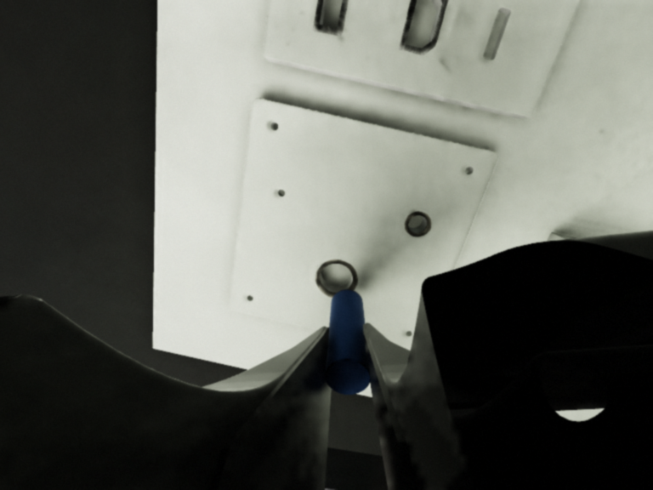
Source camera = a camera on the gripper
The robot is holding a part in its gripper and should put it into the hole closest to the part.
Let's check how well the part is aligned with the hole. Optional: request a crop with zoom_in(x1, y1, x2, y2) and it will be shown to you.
zoom_in(250, 220, 430, 400)
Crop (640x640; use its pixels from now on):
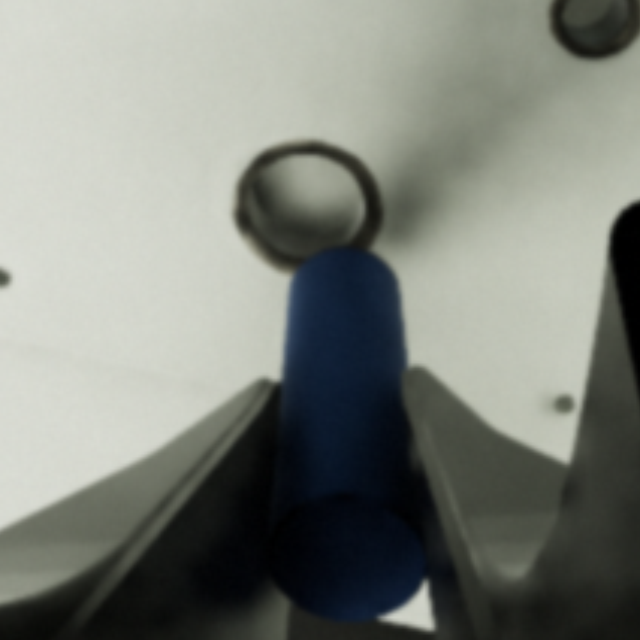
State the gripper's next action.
Shift the part 6 mm to the left and 7 mm nearer to the camera. Then slide it straight in.
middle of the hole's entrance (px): [306, 208]
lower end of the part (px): [344, 294]
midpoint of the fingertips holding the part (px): [337, 401]
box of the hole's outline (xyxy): [248, 154, 364, 260]
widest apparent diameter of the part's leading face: 112 px
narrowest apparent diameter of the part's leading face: 98 px
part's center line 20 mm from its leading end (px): [345, 380]
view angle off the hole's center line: 26°
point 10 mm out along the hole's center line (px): [303, 239]
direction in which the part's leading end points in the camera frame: [0.06, -0.34, 0.94]
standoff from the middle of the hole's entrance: 12 mm
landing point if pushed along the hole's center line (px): [344, 254]
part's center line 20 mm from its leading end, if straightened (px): [343, 379]
